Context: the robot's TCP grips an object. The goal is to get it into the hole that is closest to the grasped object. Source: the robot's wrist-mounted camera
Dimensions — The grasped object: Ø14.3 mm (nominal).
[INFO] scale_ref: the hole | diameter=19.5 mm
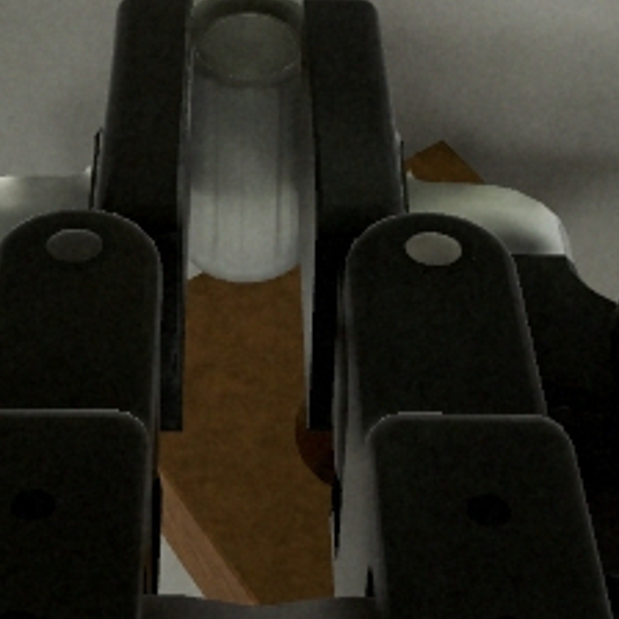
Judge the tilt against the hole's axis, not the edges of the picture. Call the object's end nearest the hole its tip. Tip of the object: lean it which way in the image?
Right
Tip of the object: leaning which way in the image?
Left
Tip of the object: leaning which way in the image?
Left
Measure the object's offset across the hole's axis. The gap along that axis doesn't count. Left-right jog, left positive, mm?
-11.5 mm
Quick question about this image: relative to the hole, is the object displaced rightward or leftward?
It's displaced leftward.
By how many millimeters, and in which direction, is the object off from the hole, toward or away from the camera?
3.5 mm toward the camera
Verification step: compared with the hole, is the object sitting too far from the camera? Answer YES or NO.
NO
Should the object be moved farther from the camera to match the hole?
Yes
